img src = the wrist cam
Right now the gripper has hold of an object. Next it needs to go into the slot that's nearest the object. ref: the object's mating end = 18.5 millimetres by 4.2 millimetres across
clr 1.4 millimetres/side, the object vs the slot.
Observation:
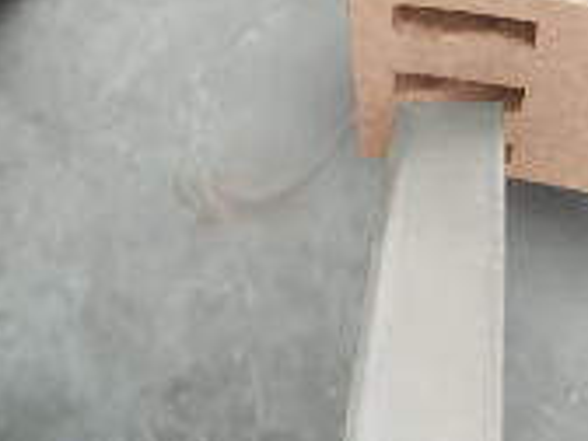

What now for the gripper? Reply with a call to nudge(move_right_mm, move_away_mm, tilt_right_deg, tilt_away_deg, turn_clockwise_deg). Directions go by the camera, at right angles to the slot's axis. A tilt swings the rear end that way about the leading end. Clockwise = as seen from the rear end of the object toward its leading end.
nudge(0.6, 2.7, -4, -1, 9)
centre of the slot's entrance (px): (458,92)
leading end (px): (451,109)
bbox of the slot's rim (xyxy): [393, 71, 525, 115]
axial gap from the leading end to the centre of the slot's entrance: 6.8 mm
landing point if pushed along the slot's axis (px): (456,81)
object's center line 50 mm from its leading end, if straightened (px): (399,388)
